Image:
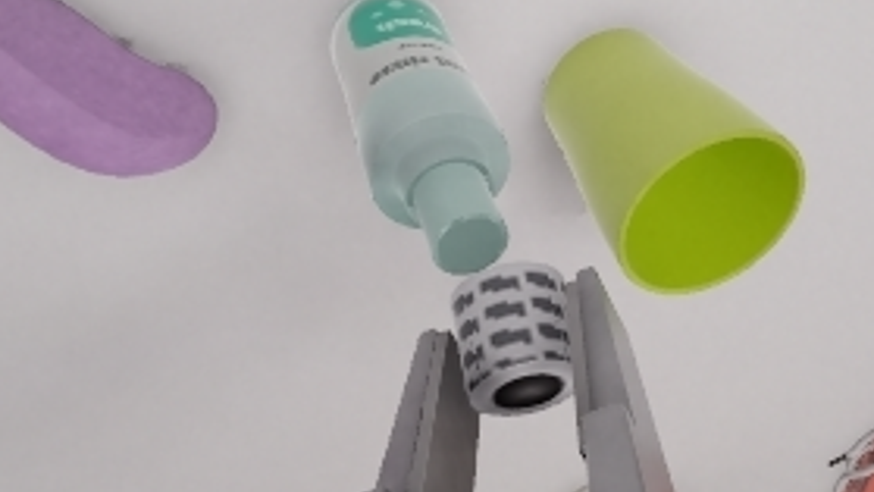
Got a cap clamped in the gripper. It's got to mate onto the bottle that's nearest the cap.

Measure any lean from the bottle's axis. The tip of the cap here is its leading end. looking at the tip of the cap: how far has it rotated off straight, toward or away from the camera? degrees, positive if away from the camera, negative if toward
-9°

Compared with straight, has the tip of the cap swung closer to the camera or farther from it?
closer

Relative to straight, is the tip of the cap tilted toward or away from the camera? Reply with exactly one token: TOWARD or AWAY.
TOWARD

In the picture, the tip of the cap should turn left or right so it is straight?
left

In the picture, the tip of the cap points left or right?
right

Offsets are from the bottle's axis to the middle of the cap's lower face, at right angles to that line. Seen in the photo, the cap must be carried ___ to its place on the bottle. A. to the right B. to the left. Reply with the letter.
B

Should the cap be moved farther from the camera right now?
No

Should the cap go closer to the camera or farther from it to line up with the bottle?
Closer

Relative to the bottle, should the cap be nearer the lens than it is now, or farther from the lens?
Nearer
